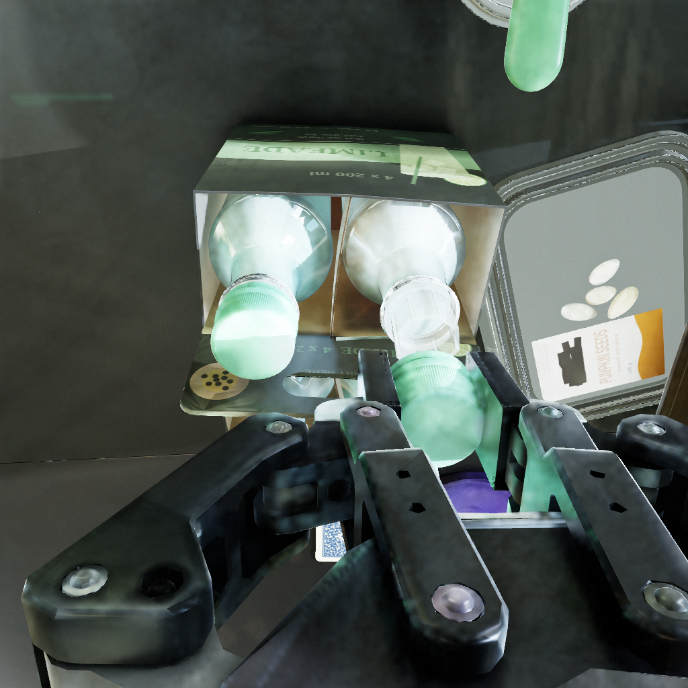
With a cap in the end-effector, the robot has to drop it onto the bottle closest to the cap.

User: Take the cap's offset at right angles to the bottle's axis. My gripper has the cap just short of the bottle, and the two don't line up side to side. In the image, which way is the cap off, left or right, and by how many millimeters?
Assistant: Left, 3.5 mm
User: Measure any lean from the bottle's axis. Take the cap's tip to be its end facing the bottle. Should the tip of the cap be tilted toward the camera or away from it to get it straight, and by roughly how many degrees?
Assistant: Toward the camera, 1.7°
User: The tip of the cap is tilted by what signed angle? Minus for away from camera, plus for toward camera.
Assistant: -1.7°
